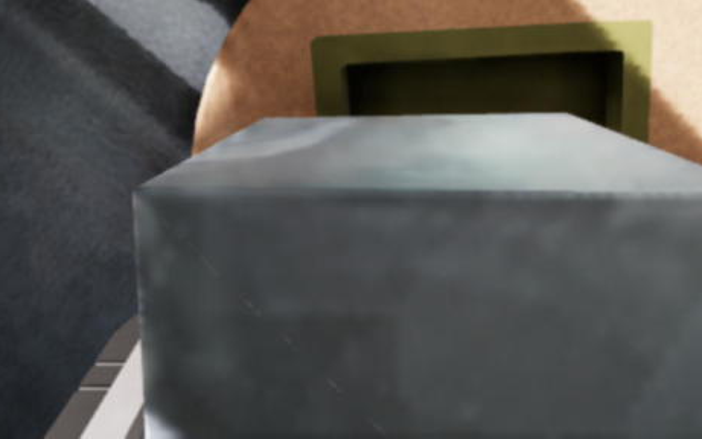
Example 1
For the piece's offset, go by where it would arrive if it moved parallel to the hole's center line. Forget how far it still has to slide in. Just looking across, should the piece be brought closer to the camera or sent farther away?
closer

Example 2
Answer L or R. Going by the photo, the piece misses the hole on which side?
L

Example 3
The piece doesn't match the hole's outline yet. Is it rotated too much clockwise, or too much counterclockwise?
It's rotated too much clockwise.

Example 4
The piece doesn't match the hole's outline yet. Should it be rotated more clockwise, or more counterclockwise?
It should be rotated more counterclockwise.
